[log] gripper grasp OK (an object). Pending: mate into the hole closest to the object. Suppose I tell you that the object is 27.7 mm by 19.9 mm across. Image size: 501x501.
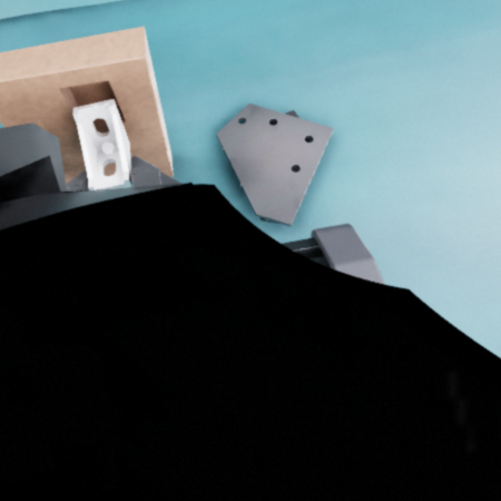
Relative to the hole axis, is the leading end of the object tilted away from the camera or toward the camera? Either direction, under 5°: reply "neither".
Away

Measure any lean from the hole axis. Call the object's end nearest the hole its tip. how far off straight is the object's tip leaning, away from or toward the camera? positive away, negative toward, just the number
+17°

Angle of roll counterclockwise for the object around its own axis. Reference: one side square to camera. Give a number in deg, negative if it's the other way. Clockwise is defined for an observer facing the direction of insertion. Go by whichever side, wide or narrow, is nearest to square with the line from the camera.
17

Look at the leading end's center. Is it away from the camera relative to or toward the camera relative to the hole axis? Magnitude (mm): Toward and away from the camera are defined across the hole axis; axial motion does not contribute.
Away, 7 mm

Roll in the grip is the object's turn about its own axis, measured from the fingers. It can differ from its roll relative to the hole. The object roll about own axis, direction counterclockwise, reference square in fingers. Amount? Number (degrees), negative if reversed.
-2

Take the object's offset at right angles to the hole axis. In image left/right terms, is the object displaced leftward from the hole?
No

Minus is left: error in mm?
4 mm
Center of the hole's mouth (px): (93, 106)
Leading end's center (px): (102, 127)
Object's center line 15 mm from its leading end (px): (102, 149)
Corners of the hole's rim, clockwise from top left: (57, 88), (110, 80), (125, 121), (80, 127)
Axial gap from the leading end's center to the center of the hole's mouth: 7 mm
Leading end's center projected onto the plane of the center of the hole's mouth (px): (102, 115)
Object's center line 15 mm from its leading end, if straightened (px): (101, 155)
